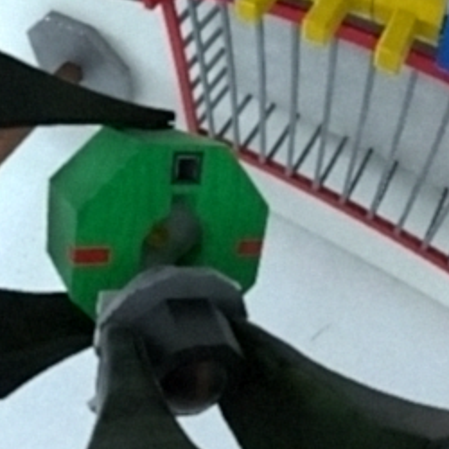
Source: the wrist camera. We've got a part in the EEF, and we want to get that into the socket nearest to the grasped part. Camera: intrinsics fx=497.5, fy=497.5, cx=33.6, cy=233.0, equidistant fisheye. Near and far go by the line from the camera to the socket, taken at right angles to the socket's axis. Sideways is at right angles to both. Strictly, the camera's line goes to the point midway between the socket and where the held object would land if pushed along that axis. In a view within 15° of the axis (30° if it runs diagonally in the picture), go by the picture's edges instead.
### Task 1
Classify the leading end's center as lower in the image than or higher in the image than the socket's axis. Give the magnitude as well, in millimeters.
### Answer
12.9 mm lower

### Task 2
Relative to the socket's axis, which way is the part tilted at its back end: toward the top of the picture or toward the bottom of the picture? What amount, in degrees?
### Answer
14° down

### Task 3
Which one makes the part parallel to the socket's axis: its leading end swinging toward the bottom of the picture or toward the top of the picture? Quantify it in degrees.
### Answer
14° down

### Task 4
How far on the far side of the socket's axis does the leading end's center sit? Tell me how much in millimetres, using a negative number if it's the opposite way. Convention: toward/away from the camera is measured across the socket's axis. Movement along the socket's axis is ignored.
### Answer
-4.4

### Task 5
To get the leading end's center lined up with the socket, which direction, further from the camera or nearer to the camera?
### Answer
Further

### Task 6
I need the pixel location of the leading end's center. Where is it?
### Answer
(159, 296)

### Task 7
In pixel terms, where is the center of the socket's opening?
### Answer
(177, 252)

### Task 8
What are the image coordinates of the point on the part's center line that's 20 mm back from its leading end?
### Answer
(178, 348)

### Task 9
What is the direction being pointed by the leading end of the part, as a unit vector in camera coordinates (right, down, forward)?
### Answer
[-0.06, -0.54, 0.84]

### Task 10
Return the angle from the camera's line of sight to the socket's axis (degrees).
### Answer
34

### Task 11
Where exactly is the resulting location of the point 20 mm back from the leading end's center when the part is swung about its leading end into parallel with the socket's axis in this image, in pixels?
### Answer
(190, 331)

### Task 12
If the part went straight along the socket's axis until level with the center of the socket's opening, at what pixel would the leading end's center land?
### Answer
(139, 274)
